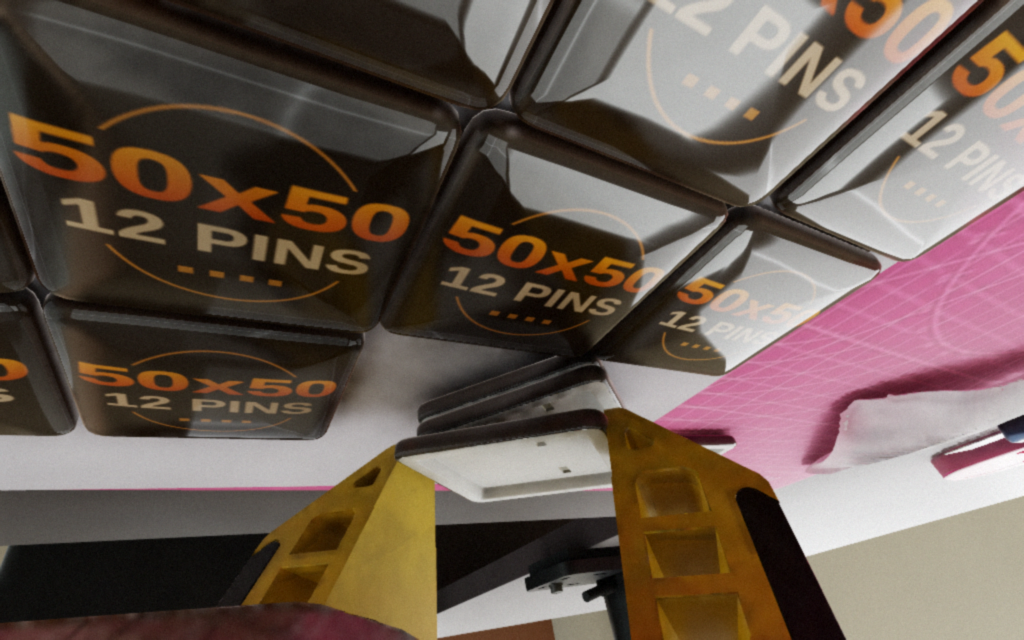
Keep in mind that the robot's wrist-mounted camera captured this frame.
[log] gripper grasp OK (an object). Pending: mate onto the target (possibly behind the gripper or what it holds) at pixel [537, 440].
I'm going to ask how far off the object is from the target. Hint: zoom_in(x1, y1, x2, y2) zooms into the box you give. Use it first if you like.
zoom_in(360, 140, 840, 620)
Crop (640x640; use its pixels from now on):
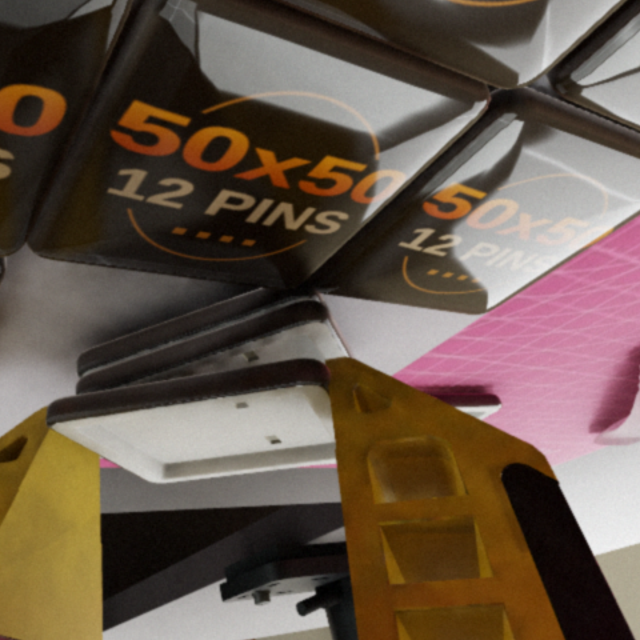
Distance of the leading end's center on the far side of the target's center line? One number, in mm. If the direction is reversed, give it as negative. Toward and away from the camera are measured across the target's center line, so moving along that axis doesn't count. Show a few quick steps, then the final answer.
Leading end at (219, 411), target at (237, 400)
Gap along the axis ≈ 3.7 mm
Pushed straight on, it lands at (215, 394)
Its miss has a component of 10.4 px nearer to the camera
Scale that way ≈ 1.78 px/mm
Offset = 10.4 / 1.78 = 5.8 mm
Answer: -5.8
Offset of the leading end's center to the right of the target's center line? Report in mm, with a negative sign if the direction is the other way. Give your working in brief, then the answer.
Leading end at (219, 411), target at (237, 400)
Gap along the axis ≈ 3.7 mm
Pushed straight on, it lands at (215, 394)
Its miss has a component of 19.7 px to the left
Scale that way ≈ 4.89 px/mm
Offset = 19.7 / 4.89 = 4.0 mm
Answer: -4.0
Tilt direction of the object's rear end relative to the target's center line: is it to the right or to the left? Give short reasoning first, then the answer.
Leading end at (219, 411)
10 mm back along its center line: (221, 463)
If it were straight, that would be at (229, 462)
The difference has a component of 7.5 px to the left
At about 5.29 px/mm, that's 7.5 / 5.29 = 1.4 mm
Its rear end leans asin(1.4 / 10) = 8° that way, so its leading end points to the right
Answer: left
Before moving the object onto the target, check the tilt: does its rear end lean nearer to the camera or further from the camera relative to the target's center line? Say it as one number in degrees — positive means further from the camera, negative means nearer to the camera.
1
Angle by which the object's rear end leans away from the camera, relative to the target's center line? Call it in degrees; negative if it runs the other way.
1
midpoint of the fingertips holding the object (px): (201, 393)
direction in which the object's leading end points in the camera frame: [-0.03, -0.84, 0.55]
